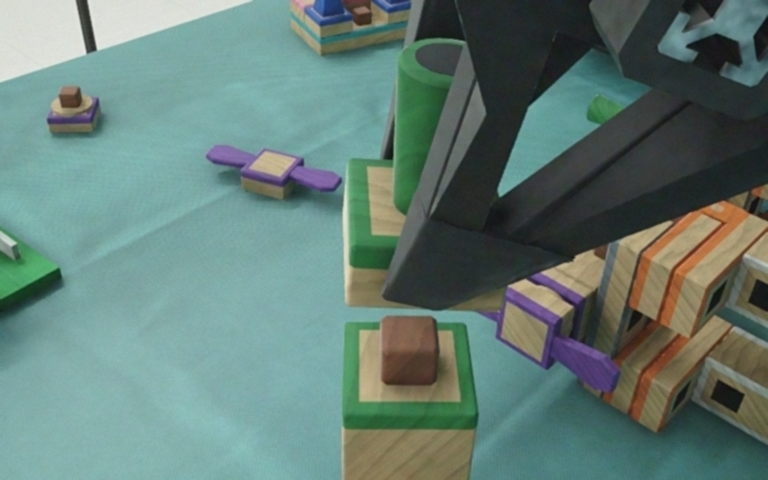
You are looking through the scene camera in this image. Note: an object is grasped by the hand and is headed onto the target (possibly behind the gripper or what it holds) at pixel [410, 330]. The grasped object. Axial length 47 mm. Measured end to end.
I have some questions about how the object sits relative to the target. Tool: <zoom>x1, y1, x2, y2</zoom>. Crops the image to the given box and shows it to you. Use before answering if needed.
<zoom>230, 80, 600, 450</zoom>
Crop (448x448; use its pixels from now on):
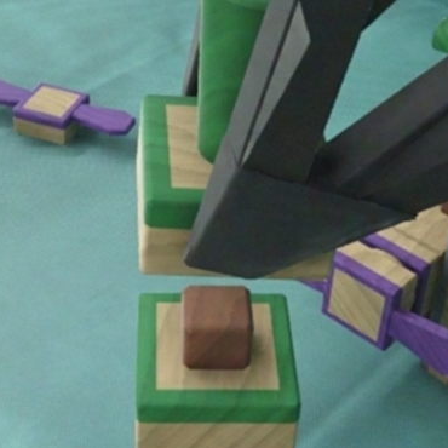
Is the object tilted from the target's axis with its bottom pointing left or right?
Left
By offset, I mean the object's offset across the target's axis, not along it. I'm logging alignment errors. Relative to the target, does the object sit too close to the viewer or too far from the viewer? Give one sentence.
It sits too close to the viewer.
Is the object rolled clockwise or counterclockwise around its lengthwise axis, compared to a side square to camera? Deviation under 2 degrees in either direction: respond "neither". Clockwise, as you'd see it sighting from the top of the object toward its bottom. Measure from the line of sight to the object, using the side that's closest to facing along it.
Counterclockwise
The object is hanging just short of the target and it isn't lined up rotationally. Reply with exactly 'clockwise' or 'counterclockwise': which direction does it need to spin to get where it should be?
clockwise
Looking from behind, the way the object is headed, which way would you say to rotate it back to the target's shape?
Clockwise.
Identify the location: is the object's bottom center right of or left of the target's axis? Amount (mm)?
0.7 mm right
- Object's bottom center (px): (227,220)
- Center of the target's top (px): (218,303)
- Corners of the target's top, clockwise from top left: (184,281), (248,281), (253,327), (185,327)
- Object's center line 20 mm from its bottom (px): (242,126)
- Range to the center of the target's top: 20.1 cm
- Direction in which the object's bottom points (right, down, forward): [-0.10, 0.79, 0.61]
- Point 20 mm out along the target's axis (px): (223,224)
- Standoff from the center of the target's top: 24.3 mm
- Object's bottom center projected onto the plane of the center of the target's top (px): (220,319)
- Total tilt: 4 degrees
